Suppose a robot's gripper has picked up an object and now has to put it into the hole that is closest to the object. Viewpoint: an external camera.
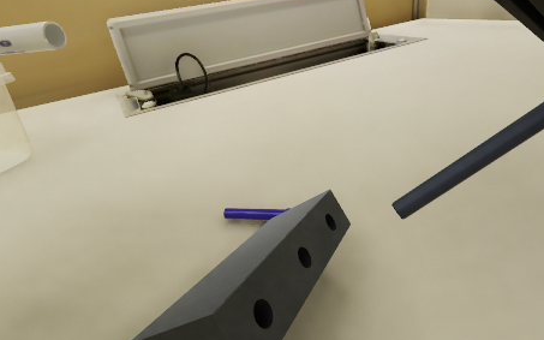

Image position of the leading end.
(397, 211)

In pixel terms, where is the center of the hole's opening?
(304, 257)

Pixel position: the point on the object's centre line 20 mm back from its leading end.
(459, 170)

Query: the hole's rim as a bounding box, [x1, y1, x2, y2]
[297, 246, 311, 268]

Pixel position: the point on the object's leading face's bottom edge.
(403, 220)

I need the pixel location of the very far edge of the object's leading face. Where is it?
(398, 211)

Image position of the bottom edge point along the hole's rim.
(309, 268)

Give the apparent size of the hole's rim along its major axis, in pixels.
23

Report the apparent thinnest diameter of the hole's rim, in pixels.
12

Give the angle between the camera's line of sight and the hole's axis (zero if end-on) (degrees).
58

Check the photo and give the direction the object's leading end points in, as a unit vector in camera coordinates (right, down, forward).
[-0.76, 0.59, 0.27]

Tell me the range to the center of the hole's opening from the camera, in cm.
11.5 cm

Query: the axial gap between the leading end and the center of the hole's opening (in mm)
32.6

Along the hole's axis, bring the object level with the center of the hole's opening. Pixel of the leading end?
(307, 249)

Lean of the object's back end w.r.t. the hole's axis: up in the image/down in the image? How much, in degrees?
11 deg up

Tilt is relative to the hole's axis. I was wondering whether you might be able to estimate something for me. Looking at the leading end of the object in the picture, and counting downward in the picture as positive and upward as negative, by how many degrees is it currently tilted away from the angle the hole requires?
+11°

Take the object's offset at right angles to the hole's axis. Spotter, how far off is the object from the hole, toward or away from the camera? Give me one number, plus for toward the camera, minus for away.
-3.3 mm

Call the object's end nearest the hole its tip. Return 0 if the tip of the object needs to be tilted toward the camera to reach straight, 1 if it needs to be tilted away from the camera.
1

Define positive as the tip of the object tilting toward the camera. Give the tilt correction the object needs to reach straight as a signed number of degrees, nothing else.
-10
